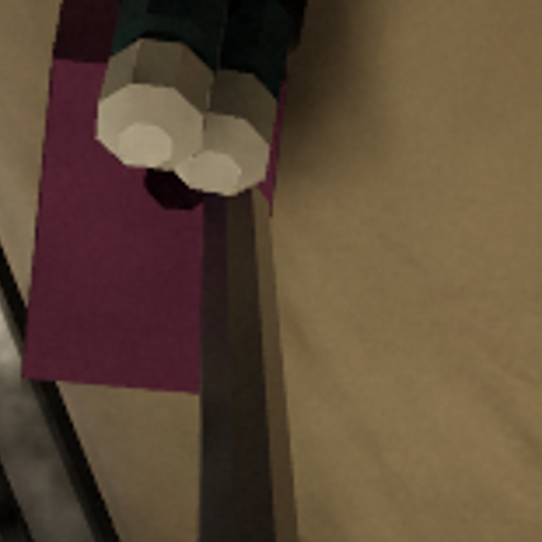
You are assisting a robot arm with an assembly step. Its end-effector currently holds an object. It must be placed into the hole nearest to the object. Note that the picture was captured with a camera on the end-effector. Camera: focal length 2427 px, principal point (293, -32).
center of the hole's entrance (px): (180, 176)
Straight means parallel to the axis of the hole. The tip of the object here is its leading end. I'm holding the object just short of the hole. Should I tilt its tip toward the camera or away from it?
Toward the camera.
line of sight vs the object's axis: 15°
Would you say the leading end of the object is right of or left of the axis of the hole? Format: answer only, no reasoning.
right
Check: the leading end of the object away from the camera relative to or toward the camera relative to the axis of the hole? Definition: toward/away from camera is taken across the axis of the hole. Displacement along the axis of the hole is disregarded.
toward
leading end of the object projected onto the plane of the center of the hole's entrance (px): (232, 153)
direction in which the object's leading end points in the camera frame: [-0.03, -0.17, 0.98]
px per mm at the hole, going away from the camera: 8.5
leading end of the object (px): (234, 209)
